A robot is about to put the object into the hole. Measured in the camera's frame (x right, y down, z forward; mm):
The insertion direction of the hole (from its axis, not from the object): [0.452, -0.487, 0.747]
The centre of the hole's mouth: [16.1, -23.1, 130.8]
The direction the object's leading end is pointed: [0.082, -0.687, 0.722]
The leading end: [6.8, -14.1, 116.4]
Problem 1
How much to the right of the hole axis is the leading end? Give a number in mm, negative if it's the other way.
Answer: -0.6
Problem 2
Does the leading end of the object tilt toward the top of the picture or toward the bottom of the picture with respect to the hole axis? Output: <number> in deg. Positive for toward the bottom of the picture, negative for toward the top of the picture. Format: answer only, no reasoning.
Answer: -10
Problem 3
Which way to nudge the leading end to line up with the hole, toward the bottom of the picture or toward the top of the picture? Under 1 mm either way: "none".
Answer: none
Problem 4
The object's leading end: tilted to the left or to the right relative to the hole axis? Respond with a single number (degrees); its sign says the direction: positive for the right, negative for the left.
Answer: -22
